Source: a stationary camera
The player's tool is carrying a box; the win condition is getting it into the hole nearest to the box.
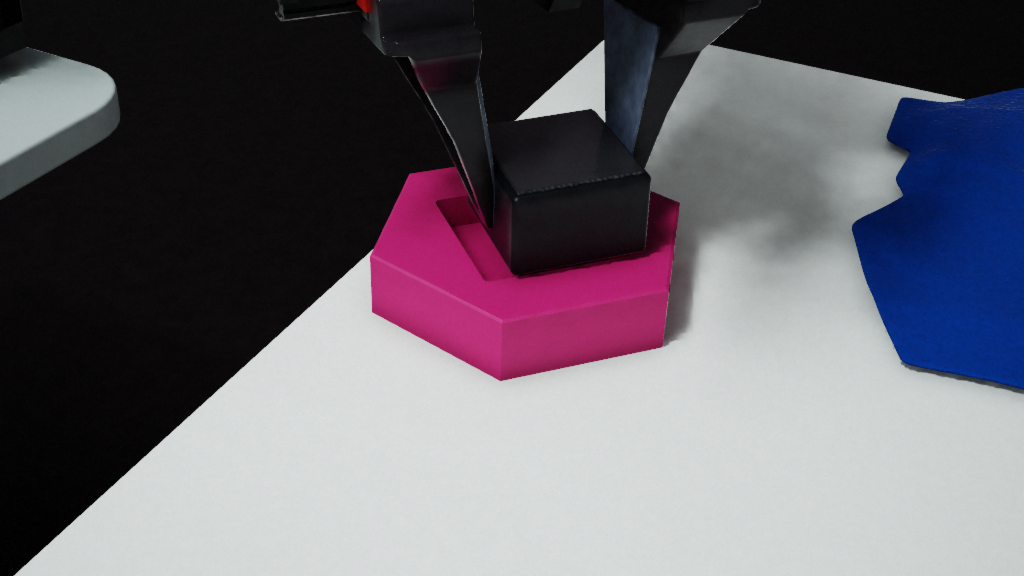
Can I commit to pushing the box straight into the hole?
Not yet. Shift the box 8.0 mm left and 2.4 mm farther from the camera. Then guide it straight in.
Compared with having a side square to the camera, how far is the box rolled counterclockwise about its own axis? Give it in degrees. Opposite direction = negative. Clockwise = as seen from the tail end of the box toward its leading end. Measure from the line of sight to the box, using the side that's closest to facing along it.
22.0
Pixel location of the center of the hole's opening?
(530, 227)
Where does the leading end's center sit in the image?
(553, 227)
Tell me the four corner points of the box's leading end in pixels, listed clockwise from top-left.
(465, 202), (590, 180), (646, 252), (512, 278)
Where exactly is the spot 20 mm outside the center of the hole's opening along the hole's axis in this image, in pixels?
(532, 177)
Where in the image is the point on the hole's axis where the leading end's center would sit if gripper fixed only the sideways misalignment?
(531, 222)
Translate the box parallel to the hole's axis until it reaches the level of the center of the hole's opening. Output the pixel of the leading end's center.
(553, 231)
